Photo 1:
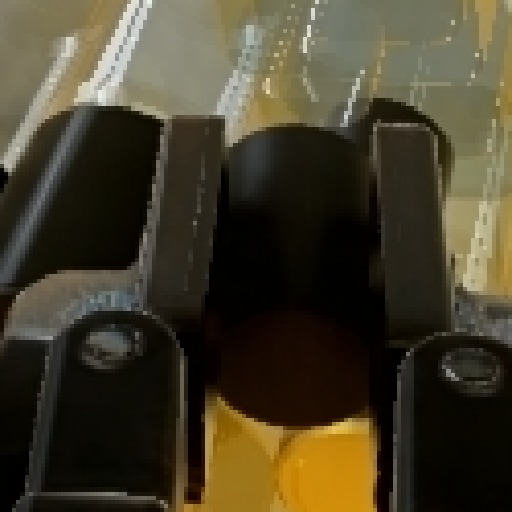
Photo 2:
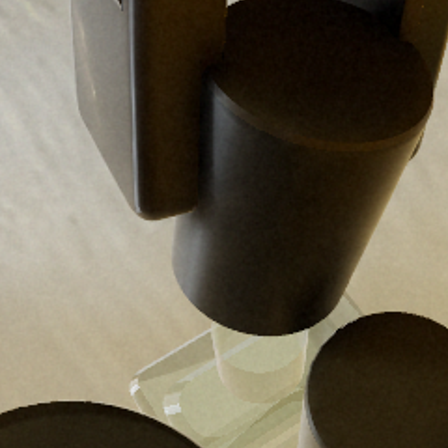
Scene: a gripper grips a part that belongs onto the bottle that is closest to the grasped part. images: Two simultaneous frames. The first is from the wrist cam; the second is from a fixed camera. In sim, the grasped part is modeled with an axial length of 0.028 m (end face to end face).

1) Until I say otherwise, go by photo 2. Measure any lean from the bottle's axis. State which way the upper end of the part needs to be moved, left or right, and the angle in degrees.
Left, 11 degrees
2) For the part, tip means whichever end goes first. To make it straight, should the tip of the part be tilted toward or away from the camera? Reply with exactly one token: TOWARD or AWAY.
AWAY
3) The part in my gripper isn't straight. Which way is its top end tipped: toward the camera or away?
Away from the camera.
